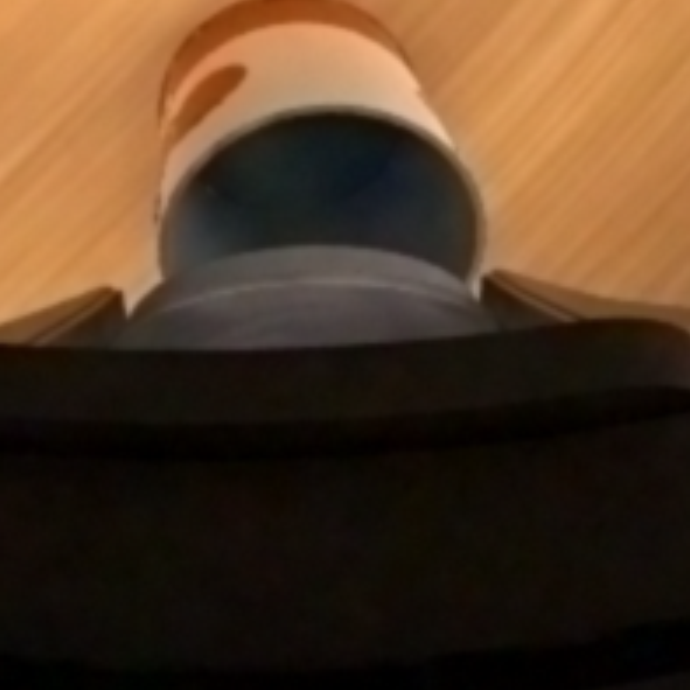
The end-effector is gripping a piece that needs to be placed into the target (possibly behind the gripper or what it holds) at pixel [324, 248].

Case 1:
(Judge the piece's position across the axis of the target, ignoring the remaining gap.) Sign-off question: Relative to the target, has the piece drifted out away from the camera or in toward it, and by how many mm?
In toward the camera, 1.0 mm
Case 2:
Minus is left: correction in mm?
4.9 mm
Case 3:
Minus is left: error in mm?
-4.9 mm
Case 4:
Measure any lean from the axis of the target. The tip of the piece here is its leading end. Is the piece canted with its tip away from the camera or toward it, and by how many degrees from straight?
Tip toward the camera, 26°
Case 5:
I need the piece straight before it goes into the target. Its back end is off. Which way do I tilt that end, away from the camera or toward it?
Toward the camera.
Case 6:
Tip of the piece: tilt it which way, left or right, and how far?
7° to the left
